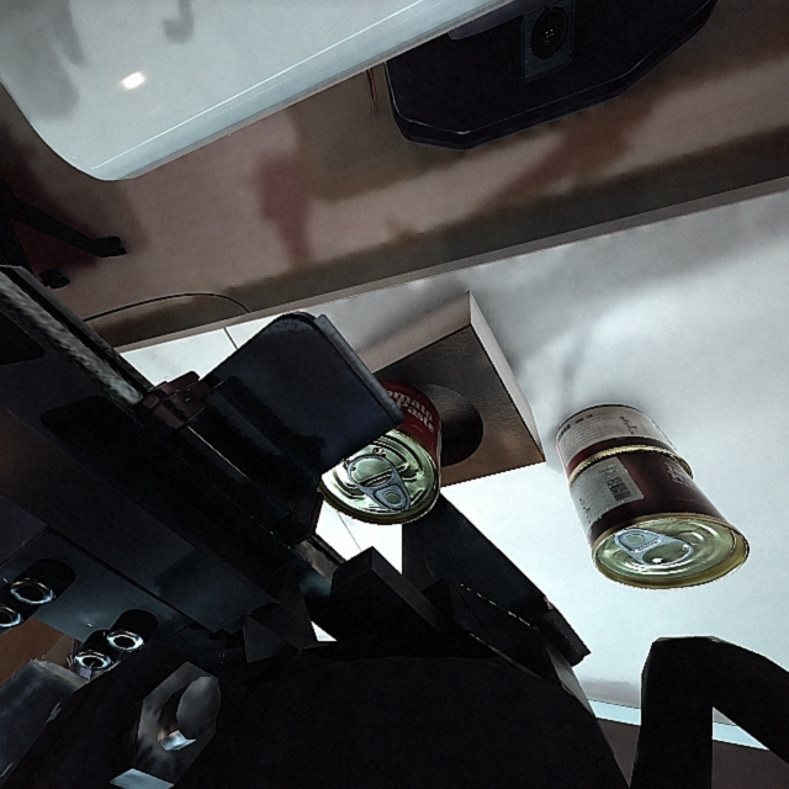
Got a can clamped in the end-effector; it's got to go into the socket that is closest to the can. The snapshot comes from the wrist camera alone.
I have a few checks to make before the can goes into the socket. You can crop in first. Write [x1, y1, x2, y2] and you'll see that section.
[240, 270, 600, 630]
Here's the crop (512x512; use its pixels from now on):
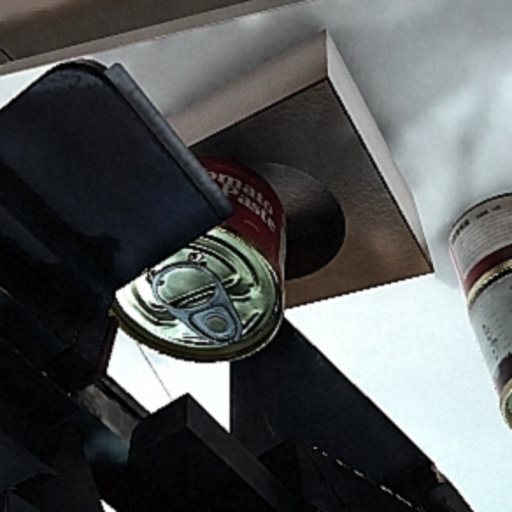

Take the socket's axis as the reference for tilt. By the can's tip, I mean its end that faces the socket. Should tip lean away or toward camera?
toward

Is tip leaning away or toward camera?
away

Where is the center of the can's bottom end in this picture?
[211, 219]

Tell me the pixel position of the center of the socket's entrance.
[264, 227]

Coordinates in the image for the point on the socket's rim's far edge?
[249, 278]

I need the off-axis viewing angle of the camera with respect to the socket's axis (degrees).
42

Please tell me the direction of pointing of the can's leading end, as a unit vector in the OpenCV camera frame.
[0.17, -0.48, 0.86]

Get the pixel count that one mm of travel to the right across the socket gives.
2.8

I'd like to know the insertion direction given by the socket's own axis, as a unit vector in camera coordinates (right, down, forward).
[0.19, -0.57, 0.80]

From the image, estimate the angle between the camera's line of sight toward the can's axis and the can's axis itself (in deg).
37

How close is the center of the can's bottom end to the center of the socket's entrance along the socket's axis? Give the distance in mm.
3.9 mm

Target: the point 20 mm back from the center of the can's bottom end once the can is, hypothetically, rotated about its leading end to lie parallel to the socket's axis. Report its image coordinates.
[199, 260]

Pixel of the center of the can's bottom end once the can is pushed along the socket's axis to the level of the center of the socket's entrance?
[214, 212]

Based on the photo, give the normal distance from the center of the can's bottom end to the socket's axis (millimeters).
18.9
